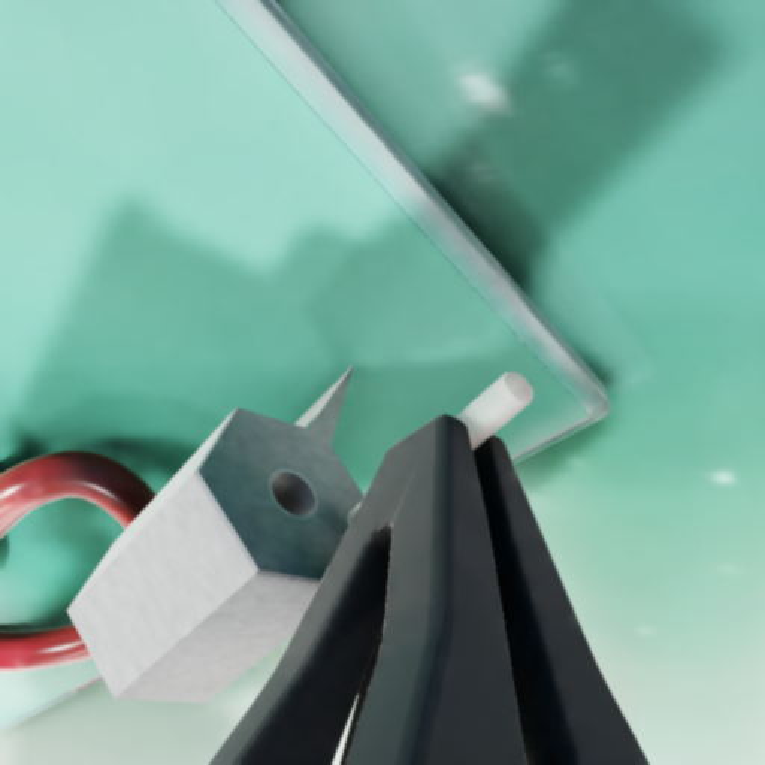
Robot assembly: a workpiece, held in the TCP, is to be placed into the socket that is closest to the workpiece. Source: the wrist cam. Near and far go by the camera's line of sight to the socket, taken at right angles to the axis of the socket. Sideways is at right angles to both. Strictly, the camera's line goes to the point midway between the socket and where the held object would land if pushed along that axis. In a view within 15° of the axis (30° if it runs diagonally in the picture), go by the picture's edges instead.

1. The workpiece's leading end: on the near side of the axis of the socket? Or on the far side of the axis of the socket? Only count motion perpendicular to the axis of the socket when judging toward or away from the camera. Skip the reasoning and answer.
Far side
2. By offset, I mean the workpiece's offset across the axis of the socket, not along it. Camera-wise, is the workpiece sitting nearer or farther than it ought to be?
farther
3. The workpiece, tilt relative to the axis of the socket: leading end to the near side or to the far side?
Far side
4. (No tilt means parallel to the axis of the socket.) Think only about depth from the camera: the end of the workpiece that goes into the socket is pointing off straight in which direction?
Away from the camera
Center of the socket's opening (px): [293, 493]
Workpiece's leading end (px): [359, 524]
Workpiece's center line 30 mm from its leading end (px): [481, 419]
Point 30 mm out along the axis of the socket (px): [423, 372]
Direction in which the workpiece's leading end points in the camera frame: [-0.53, 0.55, 0.64]
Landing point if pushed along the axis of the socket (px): [349, 532]
